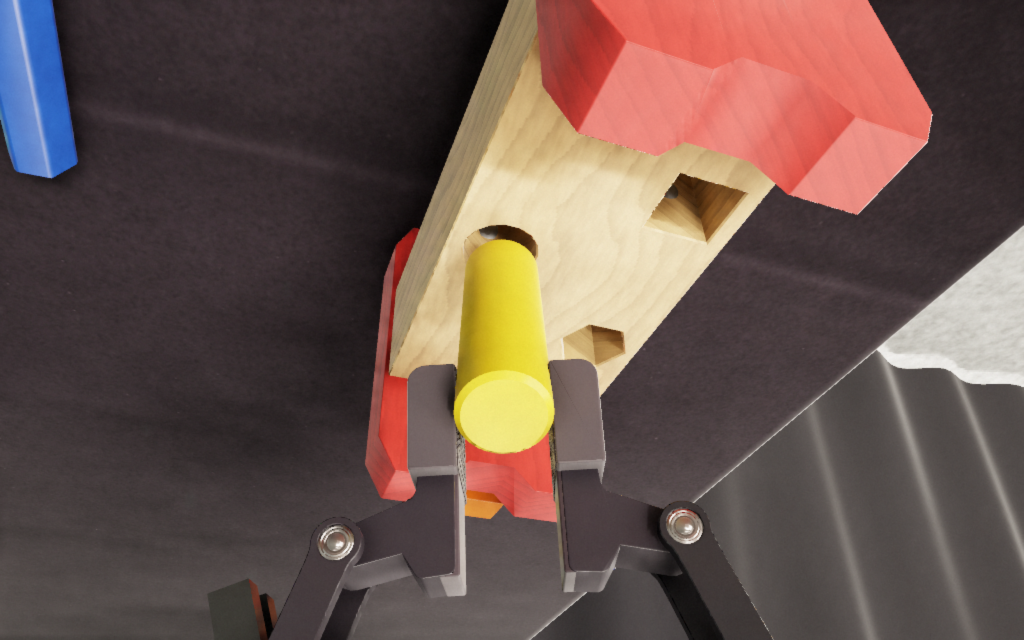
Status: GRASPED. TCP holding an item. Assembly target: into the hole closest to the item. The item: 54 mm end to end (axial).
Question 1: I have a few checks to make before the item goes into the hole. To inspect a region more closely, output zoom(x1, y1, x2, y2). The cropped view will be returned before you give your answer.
zoom(320, 140, 720, 540)
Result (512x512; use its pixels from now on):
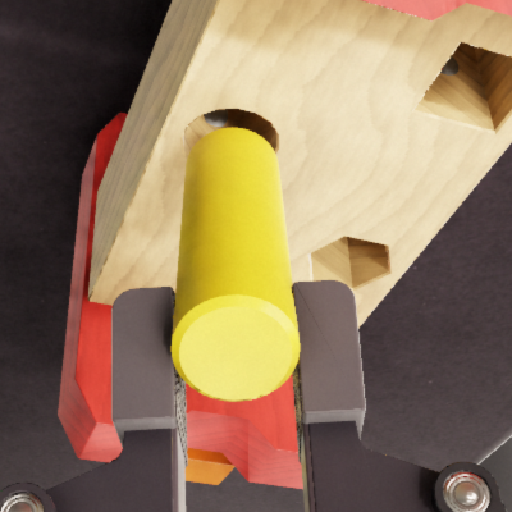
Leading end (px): x=232, y=168
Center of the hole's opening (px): x=230, y=144
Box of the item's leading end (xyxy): [186, 125, 278, 209]
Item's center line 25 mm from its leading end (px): x=233, y=239
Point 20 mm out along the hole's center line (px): x=232, y=235
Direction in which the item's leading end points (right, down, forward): [-0.02, -0.47, 0.88]
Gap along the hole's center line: 6 mm
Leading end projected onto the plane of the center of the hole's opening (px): x=231, y=143
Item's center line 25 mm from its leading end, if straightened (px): x=234, y=290

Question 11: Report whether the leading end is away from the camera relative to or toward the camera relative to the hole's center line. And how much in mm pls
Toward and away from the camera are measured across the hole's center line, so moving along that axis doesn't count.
0 mm

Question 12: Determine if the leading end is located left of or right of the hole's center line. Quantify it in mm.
0 mm

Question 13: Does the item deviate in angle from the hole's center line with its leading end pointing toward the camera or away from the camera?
Away
